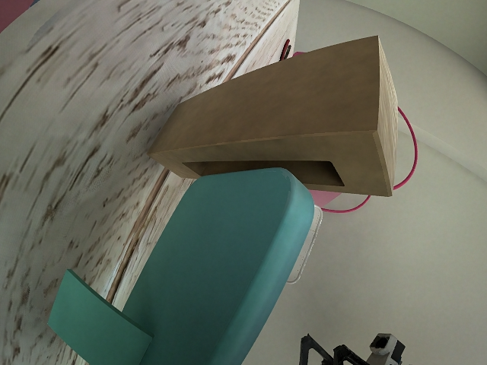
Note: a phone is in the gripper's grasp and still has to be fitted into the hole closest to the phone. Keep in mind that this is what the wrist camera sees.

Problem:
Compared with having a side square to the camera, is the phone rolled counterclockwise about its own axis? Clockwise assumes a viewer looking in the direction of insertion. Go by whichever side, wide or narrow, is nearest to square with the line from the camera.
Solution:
No
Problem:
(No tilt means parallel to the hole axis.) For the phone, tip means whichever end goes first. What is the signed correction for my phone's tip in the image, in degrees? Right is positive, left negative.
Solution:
-4°
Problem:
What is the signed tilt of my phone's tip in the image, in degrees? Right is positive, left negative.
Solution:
4°
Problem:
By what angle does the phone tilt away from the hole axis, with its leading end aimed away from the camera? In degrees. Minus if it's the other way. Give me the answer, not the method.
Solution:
1
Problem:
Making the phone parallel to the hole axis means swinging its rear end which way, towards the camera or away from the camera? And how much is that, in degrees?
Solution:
Away, 1°
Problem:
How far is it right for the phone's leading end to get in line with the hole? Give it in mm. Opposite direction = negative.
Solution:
-0.3
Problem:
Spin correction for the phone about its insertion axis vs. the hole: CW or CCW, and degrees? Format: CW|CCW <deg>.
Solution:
CW 11
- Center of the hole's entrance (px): [241, 170]
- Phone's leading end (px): [238, 178]
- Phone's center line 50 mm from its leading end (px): [178, 291]
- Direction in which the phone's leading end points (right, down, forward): [0.44, -0.84, 0.32]
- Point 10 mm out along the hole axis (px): [231, 192]
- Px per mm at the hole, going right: 2.4
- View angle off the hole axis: 70°
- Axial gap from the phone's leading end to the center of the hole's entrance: 3.9 mm
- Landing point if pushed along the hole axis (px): [242, 170]
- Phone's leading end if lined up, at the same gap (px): [237, 179]
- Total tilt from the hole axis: 4°
